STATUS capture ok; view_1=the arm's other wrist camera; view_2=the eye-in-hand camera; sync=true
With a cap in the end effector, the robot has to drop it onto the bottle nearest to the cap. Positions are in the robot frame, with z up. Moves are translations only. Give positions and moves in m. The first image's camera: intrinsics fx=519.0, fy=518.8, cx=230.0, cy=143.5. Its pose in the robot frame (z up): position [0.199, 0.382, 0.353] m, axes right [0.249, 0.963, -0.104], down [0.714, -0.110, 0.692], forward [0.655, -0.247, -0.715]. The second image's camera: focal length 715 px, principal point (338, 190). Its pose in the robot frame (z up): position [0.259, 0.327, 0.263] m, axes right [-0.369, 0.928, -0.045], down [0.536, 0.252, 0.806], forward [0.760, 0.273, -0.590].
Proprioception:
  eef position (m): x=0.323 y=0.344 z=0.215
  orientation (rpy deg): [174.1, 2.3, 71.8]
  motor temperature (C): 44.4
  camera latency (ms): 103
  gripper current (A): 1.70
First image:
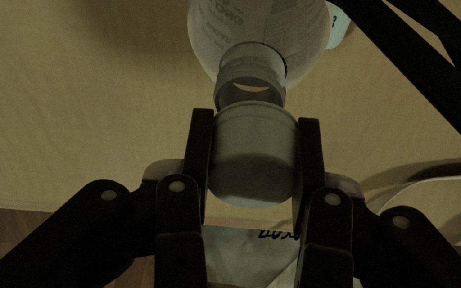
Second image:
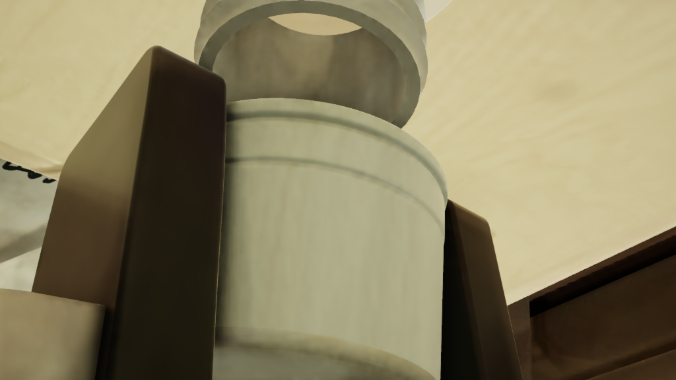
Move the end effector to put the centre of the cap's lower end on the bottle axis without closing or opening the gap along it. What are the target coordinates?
x=0.318 y=0.342 z=0.215
